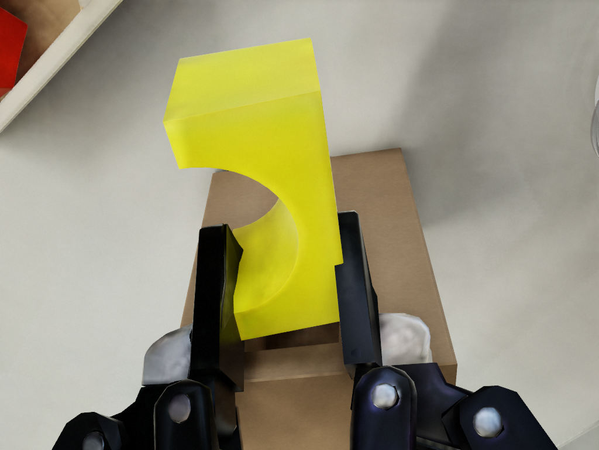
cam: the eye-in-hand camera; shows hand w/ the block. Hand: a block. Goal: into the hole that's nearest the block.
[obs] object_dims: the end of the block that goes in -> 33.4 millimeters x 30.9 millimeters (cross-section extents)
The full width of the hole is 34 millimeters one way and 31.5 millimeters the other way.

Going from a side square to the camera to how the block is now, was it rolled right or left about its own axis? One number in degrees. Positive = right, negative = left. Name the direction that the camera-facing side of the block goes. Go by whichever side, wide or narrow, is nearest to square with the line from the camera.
-4

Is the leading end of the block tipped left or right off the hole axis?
left

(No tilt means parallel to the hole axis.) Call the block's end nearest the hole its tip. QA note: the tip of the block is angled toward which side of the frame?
Left

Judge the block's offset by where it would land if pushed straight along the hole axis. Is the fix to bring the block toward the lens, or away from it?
Away from the lens, 9.1 mm.

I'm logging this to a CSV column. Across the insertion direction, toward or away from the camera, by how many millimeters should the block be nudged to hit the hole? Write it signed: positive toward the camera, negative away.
-9.1

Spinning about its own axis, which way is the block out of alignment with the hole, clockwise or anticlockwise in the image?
It's out anticlockwise.

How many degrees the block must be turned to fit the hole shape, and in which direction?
6° clockwise

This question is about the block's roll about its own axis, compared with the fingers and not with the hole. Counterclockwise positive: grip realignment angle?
-6°

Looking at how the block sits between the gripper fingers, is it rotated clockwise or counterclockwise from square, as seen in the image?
Counterclockwise

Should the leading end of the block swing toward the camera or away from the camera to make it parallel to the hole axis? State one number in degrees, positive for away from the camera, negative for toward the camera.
5

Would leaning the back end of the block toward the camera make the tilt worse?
No
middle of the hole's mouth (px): (293, 301)
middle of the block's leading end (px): (294, 284)
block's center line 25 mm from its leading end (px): (279, 213)
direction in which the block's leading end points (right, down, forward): [0.15, 0.78, 0.61]
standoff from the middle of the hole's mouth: 17.9 mm
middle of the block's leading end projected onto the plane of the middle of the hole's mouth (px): (305, 322)
